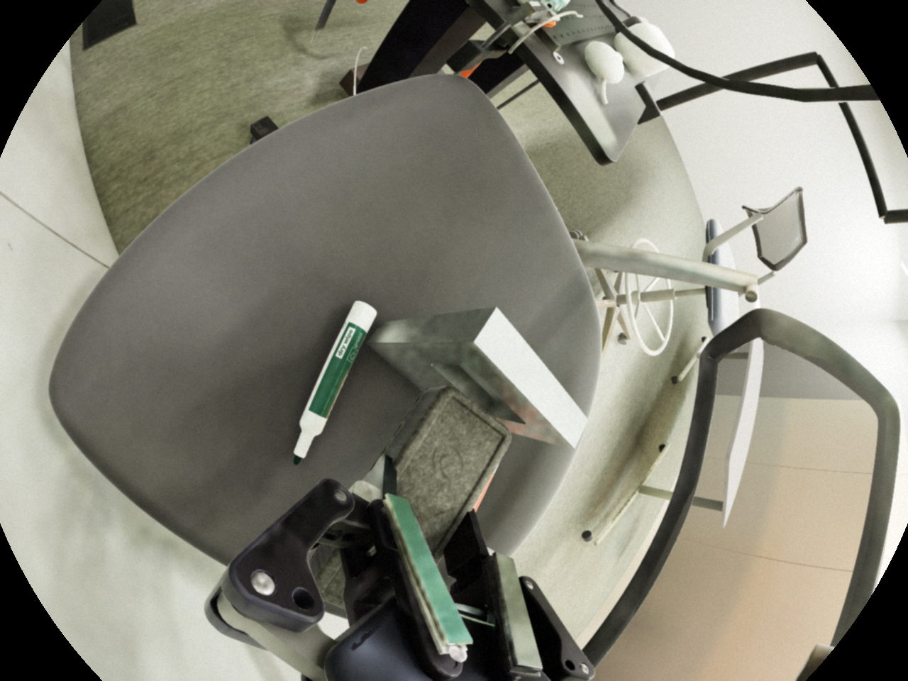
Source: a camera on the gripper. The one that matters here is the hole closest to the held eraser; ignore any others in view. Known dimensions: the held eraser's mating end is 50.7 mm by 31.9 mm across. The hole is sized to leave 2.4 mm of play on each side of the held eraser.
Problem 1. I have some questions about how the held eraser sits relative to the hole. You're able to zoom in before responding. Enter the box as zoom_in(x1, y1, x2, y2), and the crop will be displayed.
zoom_in(370, 300, 610, 540)
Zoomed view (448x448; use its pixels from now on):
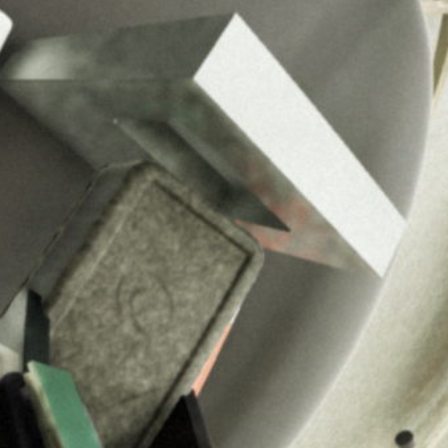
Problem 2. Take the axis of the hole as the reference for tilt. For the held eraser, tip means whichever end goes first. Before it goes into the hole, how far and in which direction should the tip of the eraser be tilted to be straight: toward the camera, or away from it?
2° toward the camera
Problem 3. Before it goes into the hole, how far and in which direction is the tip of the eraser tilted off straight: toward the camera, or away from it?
2° away from the camera
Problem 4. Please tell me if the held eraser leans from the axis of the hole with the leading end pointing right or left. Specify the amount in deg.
left, 1°
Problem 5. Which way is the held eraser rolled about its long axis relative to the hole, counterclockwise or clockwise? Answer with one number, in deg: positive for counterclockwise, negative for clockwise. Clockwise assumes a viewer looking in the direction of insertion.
+11
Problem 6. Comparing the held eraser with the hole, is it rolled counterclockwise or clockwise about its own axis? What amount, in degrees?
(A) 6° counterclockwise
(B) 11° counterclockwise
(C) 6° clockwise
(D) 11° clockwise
B
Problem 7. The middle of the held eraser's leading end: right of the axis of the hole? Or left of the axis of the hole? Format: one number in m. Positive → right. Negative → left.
0.000
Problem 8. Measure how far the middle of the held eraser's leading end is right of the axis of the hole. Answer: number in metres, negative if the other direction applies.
0.000
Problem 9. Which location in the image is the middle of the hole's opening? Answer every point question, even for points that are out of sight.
x=202, y=176
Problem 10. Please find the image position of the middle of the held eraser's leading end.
x=186, y=201
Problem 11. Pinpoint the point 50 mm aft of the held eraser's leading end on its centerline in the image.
x=97, y=346
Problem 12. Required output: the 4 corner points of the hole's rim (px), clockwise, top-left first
x=108, y=116, x=181, y=123, x=295, y=234, x=217, y=215
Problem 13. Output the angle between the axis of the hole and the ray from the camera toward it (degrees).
74°
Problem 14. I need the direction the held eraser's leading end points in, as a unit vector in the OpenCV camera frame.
[0.51, -0.77, 0.39]
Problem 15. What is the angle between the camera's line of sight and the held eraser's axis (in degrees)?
75°
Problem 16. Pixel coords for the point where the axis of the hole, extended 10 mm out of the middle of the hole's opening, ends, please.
x=185, y=204
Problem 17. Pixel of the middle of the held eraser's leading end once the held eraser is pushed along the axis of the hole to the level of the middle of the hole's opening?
x=201, y=177
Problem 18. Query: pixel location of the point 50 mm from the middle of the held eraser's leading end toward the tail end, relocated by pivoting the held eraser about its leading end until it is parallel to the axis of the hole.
x=94, y=344
